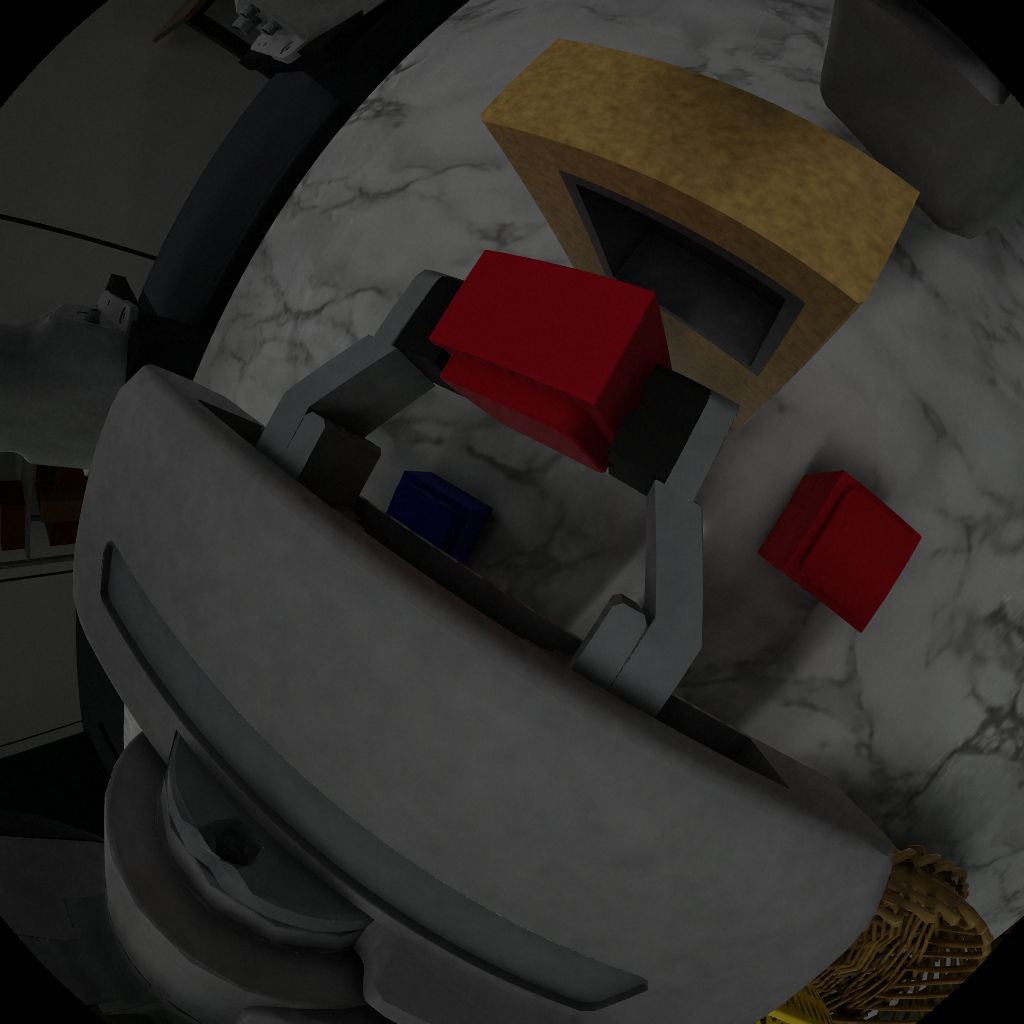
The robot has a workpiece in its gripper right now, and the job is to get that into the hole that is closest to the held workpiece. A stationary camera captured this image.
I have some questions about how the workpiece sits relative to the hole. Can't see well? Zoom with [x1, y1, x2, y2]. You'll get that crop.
[434, 10, 1024, 600]
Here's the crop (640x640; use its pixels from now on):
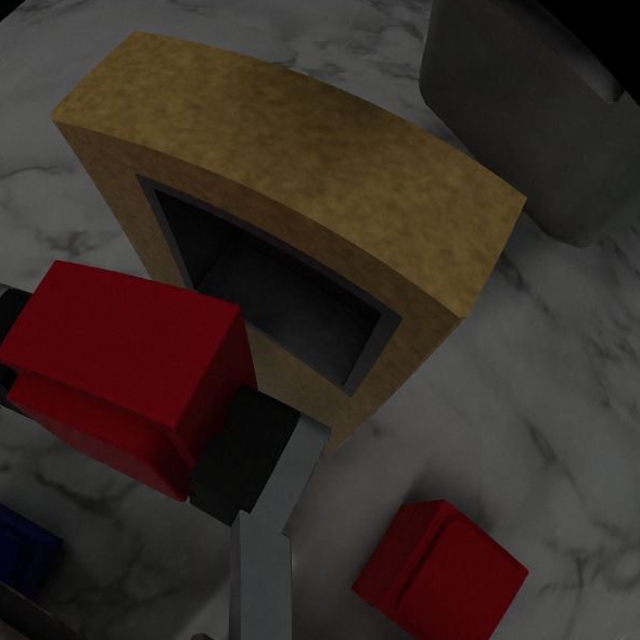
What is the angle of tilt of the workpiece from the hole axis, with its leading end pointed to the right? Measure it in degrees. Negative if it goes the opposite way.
-7
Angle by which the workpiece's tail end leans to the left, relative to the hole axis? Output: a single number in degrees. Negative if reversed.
-7
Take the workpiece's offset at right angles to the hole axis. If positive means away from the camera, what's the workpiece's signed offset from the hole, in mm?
+8 mm
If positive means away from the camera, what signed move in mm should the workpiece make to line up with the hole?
-8 mm
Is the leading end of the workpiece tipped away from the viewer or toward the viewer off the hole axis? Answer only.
away
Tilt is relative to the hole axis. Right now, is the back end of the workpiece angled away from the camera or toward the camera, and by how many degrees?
Toward the camera, 12 degrees
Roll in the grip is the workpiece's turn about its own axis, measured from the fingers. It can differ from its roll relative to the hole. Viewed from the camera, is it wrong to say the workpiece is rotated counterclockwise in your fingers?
No
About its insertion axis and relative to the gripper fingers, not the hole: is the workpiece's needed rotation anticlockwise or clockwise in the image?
clockwise
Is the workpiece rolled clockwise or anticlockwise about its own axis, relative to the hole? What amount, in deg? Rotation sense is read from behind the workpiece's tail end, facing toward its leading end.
anticlockwise, 9°
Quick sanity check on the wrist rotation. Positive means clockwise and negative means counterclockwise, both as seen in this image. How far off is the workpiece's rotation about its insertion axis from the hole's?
-9°
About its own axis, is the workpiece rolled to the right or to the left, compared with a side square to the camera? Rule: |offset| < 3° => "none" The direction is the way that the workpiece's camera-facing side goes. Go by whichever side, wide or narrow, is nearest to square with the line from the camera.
left
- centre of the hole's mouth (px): (266, 295)
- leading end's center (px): (168, 332)
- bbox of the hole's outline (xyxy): [153, 188, 382, 386]
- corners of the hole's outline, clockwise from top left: (153, 188), (382, 313), (342, 386), (194, 289)
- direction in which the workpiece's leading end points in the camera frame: [0.48, -0.87, -0.07]
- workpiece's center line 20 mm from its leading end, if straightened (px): (99, 426)
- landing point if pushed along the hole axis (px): (211, 275)
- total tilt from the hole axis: 13°
